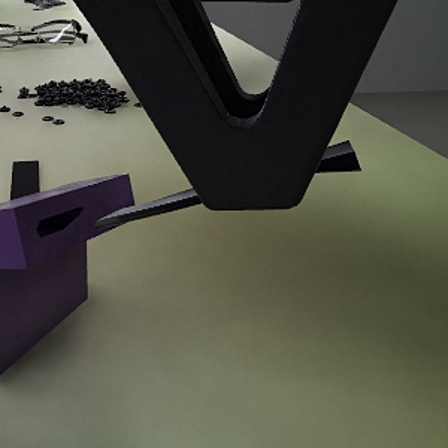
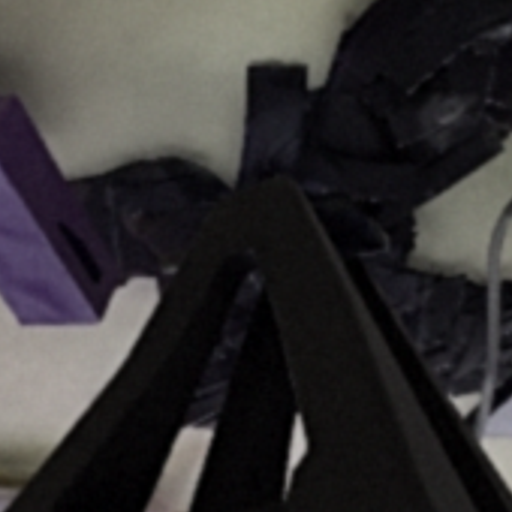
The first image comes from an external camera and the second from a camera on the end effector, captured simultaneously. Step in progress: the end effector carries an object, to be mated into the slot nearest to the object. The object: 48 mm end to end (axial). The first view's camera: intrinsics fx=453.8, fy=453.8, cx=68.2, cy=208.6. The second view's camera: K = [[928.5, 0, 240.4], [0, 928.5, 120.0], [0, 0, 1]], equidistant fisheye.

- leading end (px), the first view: (107, 219)
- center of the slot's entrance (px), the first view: (62, 221)
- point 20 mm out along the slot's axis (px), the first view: (132, 214)
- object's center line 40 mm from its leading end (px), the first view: (304, 164)
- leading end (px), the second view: (141, 244)
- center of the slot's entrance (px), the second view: (80, 249)
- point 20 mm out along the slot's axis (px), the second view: (171, 242)
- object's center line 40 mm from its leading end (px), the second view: (330, 228)
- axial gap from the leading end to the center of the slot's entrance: 13 mm
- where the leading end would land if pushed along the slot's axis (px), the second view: (81, 248)
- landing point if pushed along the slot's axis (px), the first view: (62, 223)

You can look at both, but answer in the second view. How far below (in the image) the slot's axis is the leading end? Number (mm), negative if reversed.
0

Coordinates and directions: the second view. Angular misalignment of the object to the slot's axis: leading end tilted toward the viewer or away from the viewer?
away

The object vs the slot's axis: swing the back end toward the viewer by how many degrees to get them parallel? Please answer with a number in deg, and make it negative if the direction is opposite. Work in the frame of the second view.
-10

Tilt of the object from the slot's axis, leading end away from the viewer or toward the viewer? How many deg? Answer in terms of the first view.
toward, 5 degrees

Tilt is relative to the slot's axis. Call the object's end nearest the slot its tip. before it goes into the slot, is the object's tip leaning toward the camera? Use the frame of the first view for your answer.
yes

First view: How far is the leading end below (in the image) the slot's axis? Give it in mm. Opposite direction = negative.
0
